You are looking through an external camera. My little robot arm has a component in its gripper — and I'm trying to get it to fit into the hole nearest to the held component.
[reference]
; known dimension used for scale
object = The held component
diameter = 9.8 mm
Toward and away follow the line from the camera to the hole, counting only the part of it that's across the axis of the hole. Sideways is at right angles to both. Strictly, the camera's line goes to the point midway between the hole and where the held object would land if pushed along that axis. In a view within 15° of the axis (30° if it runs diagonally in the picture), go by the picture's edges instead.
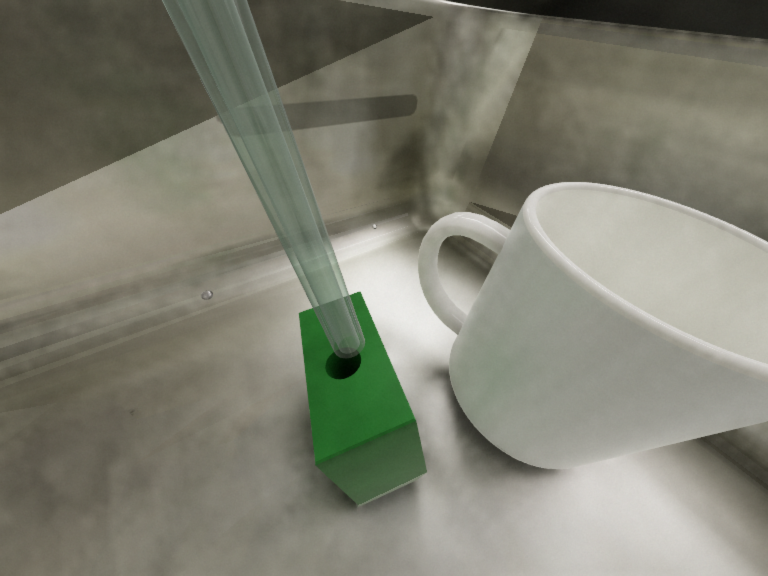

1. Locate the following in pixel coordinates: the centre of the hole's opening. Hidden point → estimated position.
(343, 362)
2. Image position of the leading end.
(349, 344)
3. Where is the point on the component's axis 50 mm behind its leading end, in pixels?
(280, 177)
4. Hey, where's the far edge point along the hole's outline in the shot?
(337, 349)
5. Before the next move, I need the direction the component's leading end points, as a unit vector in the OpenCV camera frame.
[0.17, 0.75, 0.64]
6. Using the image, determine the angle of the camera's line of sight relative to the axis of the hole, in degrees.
38.1°
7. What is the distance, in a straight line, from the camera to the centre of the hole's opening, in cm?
8.4 cm
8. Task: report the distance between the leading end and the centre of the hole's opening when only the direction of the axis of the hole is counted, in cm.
0.38 cm
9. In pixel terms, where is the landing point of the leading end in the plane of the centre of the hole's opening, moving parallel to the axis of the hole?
(352, 352)
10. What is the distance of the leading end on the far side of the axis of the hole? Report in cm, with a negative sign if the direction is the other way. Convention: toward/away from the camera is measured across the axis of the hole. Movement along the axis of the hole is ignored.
0.21
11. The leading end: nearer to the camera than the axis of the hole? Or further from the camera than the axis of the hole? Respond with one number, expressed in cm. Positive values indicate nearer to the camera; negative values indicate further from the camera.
-0.21
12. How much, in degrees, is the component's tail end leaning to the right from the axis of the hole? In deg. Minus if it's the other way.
0.0
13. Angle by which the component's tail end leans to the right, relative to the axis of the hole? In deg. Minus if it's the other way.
0.0
